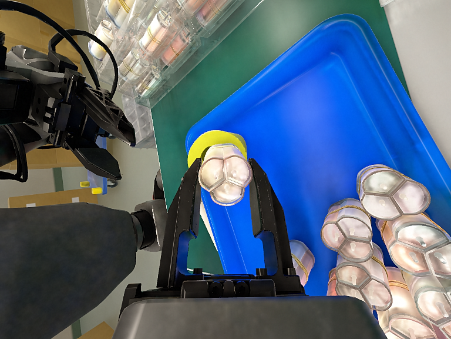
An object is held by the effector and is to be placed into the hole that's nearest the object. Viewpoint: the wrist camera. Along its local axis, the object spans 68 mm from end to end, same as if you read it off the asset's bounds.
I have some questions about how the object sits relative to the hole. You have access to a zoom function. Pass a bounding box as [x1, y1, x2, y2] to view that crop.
[170, 130, 270, 230]
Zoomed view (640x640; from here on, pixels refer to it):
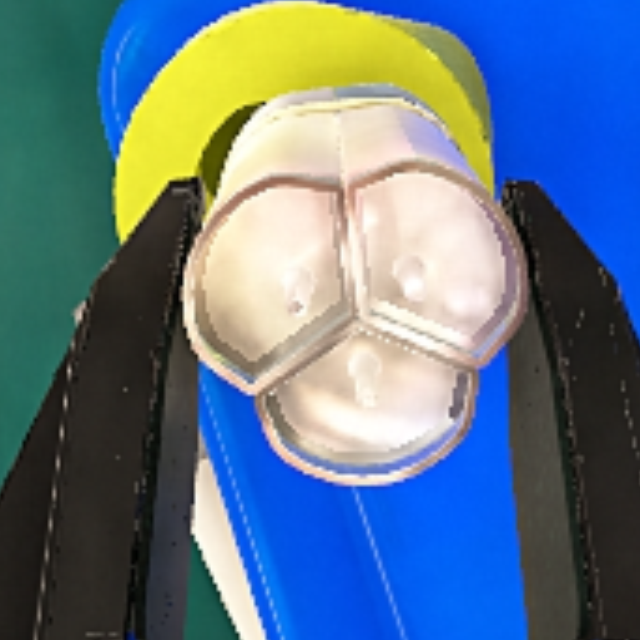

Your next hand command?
Swing the object's tail end 3.9° to the right, pivoting on its leading end. Move the object 5 mm to the left and 4 mm toward the bottom of the picture. Then slide it straight in.

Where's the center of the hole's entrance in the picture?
[308, 201]

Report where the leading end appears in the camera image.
[345, 200]

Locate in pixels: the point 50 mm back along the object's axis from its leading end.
[354, 283]

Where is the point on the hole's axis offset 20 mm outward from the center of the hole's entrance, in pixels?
[315, 227]

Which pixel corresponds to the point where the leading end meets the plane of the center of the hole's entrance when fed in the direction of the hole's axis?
[336, 179]
